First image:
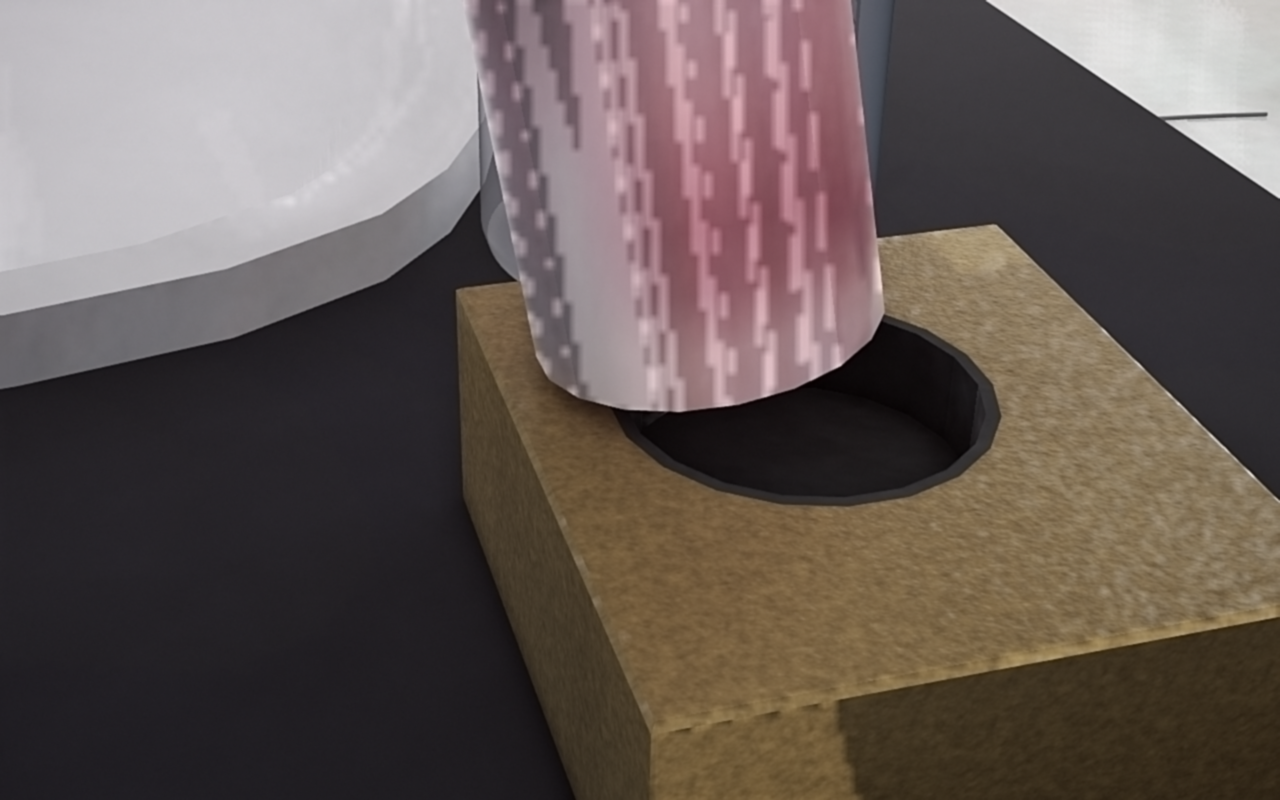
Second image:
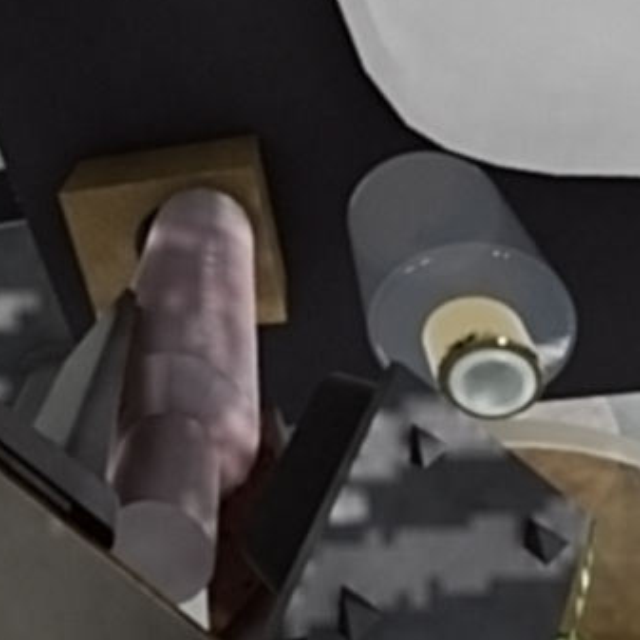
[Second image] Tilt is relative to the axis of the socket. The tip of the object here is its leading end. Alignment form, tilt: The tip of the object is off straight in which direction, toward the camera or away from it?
The tip is off straight by 11° away from the camera.

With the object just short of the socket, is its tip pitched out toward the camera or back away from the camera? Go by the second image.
Back away from the camera

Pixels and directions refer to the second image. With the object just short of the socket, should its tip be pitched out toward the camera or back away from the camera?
Out toward the camera

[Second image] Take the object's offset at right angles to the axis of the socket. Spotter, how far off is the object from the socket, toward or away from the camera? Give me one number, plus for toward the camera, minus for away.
+11.7 mm

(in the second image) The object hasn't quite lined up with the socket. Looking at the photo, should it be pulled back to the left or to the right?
It should be pulled back to the left.
